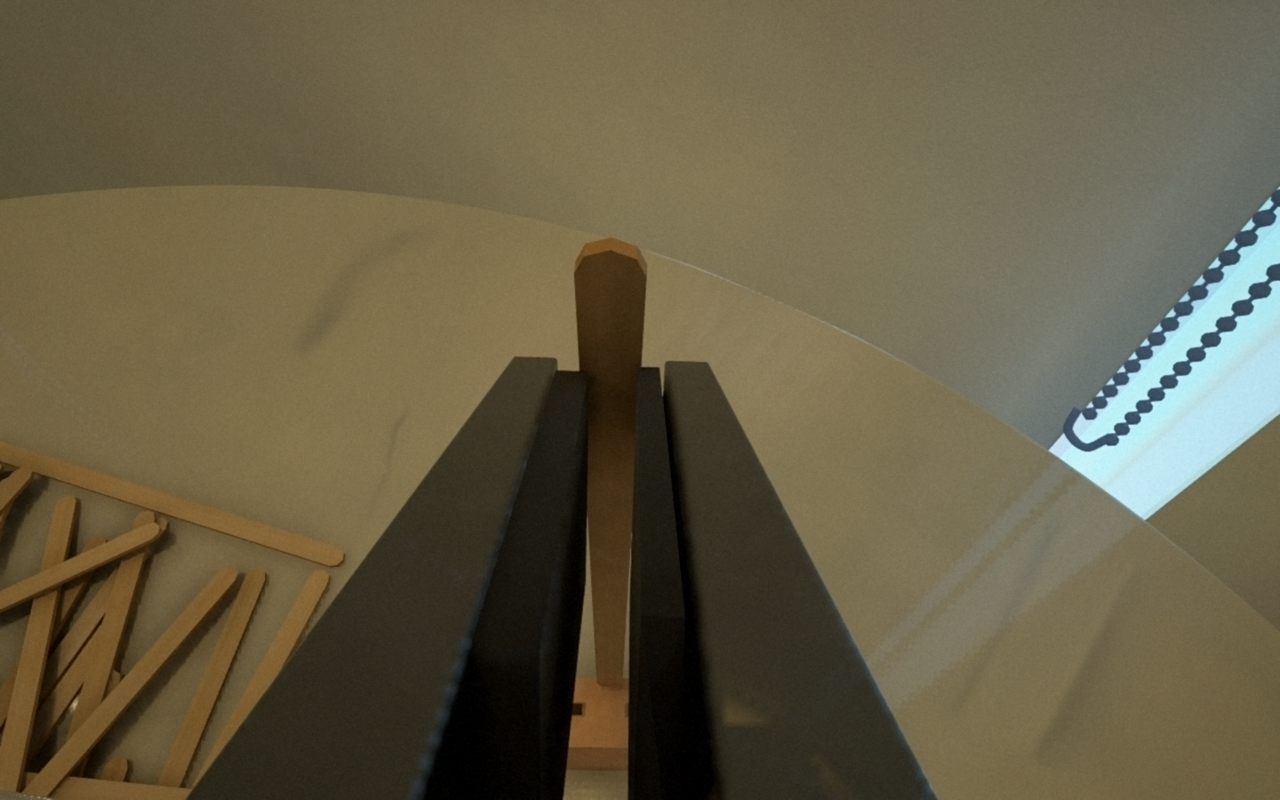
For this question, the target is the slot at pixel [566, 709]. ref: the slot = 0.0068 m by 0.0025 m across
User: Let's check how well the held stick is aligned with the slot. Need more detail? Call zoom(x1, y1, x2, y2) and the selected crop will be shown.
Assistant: zoom(520, 600, 710, 790)
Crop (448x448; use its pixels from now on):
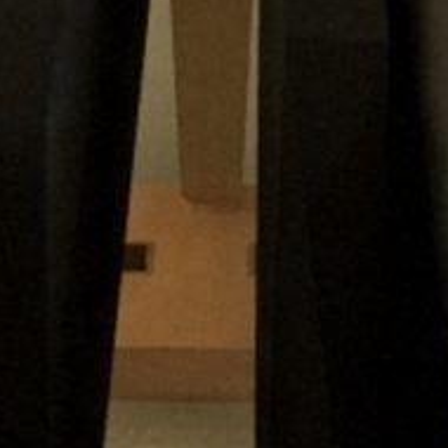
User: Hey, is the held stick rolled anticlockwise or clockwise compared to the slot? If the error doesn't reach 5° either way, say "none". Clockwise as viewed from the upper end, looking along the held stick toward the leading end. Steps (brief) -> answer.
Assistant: Across its leading end, its midline runs from (187, 197) to (235, 199)
Matched to the slot, that would run from (187, 198) to (235, 198)
So it's rolled about 2° clockwise
Answer: none
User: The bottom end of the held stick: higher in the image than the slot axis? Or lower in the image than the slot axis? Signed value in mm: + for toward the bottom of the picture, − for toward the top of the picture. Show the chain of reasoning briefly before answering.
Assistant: Leading end at (211, 198), slot at (110, 257)
Gap along the axis ≈ 2.6 mm
Pushed straight in, it lands at (211, 205)
Its miss has a component of 52.7 px toward the top of the picture
Scale that way ≈ 11.05 px/mm
Offset = 52.7 / 11.05 = 4.8 mm
Answer: -4.8
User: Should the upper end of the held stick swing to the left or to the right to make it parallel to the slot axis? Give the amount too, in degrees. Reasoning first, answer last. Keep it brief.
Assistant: Leading end at (211, 198)
50 mm back along its center line: (212, 32)
If it were straight, that would be at (205, 18)
The difference has a component of 7.2 px to the right
At about 14.01 px/mm, that's 7.2 / 14.01 = 0.5 mm
Its upper end leans asin(0.5 / 50) = 1° that way, so its leading end points to the left
Answer: 1° left
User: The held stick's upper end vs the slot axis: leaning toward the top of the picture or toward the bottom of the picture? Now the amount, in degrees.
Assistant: 1° down
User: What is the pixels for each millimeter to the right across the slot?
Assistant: 10.7
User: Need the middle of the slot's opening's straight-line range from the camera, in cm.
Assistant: 18.7 cm
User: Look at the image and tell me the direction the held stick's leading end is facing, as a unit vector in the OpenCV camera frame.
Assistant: [-0.03, 0.54, 0.84]
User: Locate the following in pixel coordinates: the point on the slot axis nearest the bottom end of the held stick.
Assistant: (109, 251)
